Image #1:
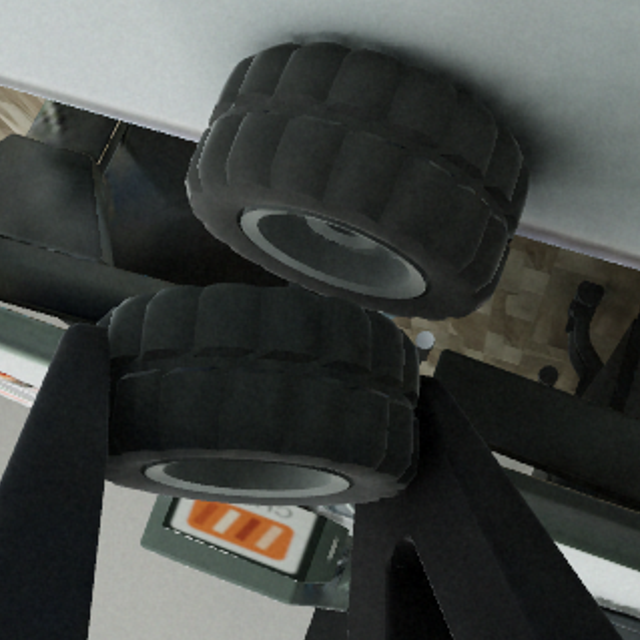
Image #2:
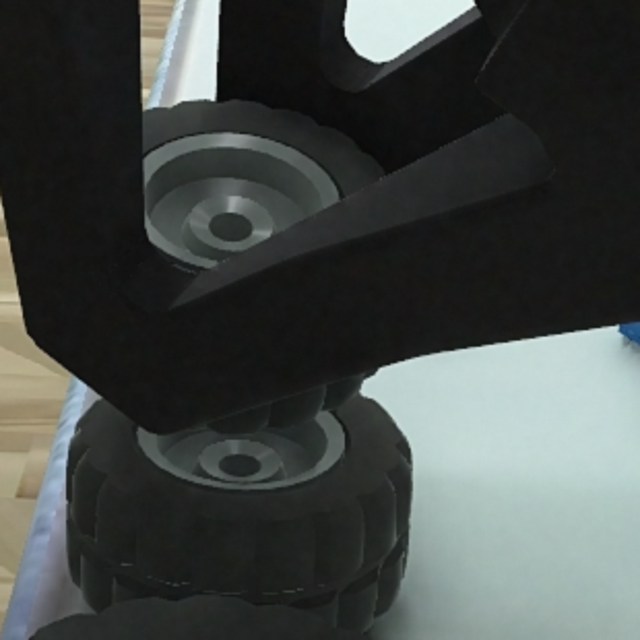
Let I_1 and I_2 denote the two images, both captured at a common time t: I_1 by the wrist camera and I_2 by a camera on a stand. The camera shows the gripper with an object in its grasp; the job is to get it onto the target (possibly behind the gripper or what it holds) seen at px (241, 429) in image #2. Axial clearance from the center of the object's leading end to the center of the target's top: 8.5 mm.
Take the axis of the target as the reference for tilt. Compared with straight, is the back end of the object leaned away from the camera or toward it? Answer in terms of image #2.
Toward the camera
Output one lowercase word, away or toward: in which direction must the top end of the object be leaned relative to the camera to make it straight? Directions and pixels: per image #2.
away
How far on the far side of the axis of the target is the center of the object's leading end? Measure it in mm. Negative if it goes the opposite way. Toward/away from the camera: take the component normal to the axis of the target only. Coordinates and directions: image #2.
4.5
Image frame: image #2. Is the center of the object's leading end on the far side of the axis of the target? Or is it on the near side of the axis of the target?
far side
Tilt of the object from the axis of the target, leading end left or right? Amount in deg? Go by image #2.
left, 3°
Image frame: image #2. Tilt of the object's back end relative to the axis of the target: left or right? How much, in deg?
right, 3°
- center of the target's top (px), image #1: (330, 260)
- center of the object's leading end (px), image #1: (258, 336)
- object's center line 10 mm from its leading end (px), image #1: (250, 441)
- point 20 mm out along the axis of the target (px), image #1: (252, 464)
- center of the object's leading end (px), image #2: (220, 317)
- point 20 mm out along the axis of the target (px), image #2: (250, 216)
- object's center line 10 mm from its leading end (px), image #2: (230, 231)
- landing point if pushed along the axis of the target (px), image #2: (217, 403)
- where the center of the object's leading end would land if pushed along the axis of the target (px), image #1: (289, 255)
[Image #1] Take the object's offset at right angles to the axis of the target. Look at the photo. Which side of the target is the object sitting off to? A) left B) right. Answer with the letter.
A
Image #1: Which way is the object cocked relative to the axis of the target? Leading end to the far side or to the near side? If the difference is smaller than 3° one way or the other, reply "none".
far side
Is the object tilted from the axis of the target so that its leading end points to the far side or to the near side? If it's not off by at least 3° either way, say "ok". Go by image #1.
far side
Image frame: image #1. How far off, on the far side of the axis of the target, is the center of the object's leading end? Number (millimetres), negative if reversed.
3.4
